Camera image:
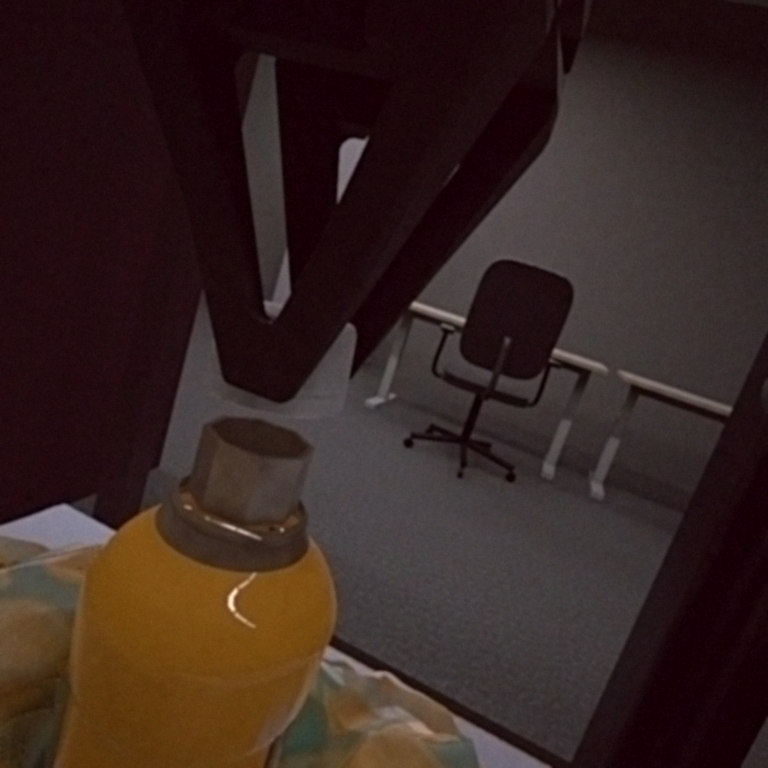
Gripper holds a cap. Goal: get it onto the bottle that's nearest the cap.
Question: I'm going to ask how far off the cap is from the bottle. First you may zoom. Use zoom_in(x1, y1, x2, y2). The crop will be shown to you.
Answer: zoom_in(180, 310, 380, 510)
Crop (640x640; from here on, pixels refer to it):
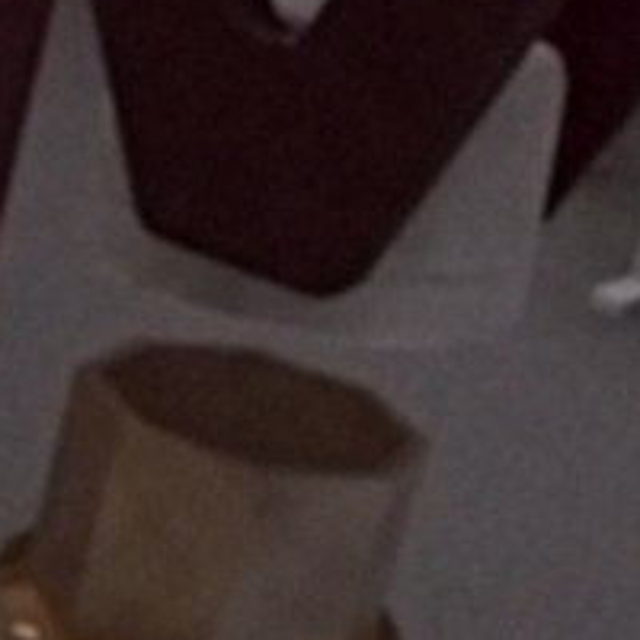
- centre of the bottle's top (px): (260, 405)
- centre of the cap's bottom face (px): (305, 272)
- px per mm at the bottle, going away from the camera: 4.8
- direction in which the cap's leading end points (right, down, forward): [-0.23, 0.95, 0.20]
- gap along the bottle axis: 10.5 mm
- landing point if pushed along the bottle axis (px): (267, 407)
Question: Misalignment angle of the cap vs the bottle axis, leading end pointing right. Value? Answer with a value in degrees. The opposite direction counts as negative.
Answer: 4
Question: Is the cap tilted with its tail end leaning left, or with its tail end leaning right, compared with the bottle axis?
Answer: left
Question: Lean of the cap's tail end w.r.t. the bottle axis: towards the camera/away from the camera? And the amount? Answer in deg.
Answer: 1° away
